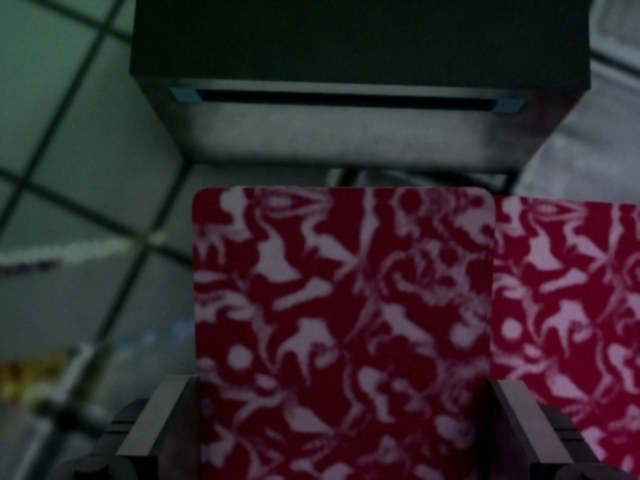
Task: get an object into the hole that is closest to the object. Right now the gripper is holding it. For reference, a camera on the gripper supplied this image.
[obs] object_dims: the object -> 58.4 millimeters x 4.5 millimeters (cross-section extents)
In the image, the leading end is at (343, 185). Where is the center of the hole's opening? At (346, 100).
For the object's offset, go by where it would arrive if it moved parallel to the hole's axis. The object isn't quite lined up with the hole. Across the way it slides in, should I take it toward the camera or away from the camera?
away
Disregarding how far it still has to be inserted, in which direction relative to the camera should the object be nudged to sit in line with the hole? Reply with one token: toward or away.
away
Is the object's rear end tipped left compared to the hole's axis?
No
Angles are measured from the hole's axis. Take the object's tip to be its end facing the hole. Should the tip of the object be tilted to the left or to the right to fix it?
The tip should be tilted to the right.
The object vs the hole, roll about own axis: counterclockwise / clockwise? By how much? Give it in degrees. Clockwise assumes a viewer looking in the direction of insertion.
0°
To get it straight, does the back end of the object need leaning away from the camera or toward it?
Toward the camera
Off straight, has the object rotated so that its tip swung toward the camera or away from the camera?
Toward the camera
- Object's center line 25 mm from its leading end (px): (342, 311)
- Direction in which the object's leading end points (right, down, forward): [0.00, -0.99, -0.15]
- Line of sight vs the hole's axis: 68°
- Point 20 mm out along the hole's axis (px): (342, 196)
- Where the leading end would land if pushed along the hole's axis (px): (347, 96)
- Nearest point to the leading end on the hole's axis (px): (342, 188)
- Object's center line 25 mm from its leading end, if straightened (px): (338, 314)
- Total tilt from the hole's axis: 20°
